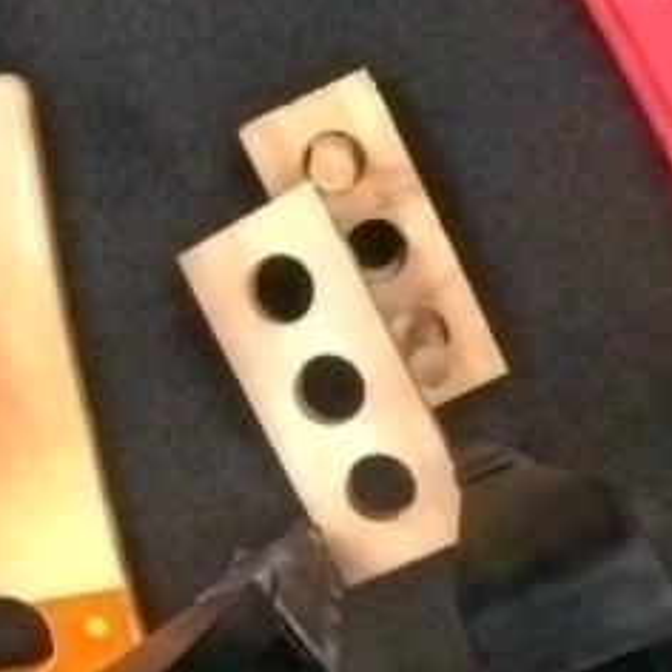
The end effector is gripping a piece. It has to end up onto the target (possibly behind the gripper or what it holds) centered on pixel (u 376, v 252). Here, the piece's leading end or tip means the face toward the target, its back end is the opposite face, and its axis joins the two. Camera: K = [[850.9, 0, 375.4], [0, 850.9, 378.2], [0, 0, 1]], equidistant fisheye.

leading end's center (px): (335, 387)
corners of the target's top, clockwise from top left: (235, 130), (366, 66), (510, 372), (384, 430)
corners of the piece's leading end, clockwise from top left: (186, 254), (317, 181), (487, 521), (353, 576)
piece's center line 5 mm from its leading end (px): (329, 392)
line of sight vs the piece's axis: 17°
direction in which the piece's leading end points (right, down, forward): [0.18, -0.19, 0.97]
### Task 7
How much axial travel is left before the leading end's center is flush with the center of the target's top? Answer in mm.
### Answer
Hard to tell when looking along the axis: roughly 18 to 36 mm. A look from the side would help.
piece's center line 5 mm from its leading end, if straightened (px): (335, 394)
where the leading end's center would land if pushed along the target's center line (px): (337, 360)
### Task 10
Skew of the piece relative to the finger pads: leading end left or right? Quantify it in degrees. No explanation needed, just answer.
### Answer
0°
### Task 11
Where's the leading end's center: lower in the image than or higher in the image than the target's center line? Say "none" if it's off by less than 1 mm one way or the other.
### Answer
lower
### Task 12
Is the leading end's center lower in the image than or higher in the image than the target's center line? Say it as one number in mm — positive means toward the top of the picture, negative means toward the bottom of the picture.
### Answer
-22
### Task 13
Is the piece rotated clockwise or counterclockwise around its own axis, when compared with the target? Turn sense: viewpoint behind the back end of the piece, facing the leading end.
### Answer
counterclockwise
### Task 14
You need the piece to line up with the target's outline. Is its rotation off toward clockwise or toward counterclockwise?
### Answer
It's off toward counterclockwise.
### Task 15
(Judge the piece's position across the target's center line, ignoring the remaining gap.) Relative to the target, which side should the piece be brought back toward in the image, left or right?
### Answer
Right
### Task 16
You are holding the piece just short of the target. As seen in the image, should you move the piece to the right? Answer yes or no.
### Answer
Yes
